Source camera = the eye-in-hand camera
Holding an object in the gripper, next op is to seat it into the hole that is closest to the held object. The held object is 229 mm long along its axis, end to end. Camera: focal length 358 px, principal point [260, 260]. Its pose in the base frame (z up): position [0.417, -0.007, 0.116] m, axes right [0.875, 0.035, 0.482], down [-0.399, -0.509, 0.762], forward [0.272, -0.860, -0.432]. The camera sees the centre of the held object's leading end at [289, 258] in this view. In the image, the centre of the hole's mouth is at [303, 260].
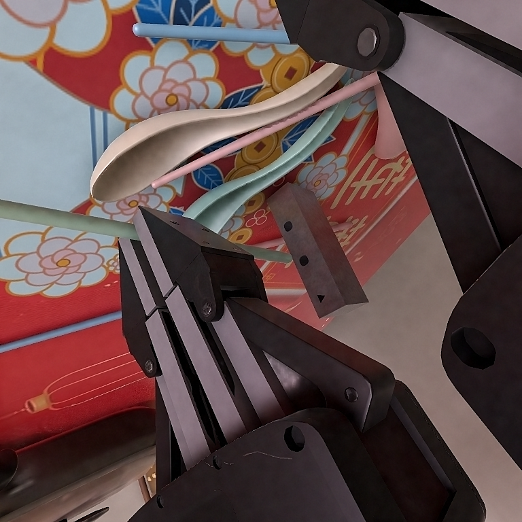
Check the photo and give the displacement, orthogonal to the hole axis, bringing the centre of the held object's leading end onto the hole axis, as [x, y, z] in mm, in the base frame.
[-1.6, -1.8, -1.5]
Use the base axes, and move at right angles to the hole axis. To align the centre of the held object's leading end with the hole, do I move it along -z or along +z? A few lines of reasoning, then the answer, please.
Move down in the image ≈ 0.6 mm, along [-0.46, -0.52, 0.72]
Move farther from the camera ≈ 2.8 mm, along [-0.48, -0.53, -0.70]
z: 0.6 × 0.72 + 2.8 × -0.7 = -1.5 mm
Answer: -z
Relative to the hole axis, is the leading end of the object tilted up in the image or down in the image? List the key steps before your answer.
Leading end at [289, 258]
50 mm back along its center line: [235, 249]
If it were straight, that would be at [233, 254]
The difference has a component of 4.8 px up in the image
At about 1.98 px/mm, that's 4.8 / 1.98 = 2.4 mm
Its tail end leans asin(2.4 / 50) = 3° that way, so its leading end points down in the image
Answer: Down
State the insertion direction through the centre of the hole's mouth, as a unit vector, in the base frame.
[0.75, -0.67, 0.00]
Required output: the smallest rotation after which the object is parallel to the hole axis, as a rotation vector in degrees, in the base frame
[1, 1, 3]
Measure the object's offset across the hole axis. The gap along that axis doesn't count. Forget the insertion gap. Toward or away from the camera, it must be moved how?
Away from the camera
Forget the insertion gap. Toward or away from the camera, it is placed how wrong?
Too much toward the camera
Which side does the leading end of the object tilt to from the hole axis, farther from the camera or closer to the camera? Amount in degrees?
Farther, 1 degree
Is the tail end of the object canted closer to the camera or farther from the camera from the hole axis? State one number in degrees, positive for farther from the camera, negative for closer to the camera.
-1
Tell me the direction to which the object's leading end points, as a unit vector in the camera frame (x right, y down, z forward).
[0.61, 0.09, 0.79]
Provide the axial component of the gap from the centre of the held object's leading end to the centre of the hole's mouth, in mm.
21.1 mm
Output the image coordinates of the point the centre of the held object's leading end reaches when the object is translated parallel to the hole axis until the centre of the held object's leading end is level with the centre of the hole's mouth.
[307, 260]
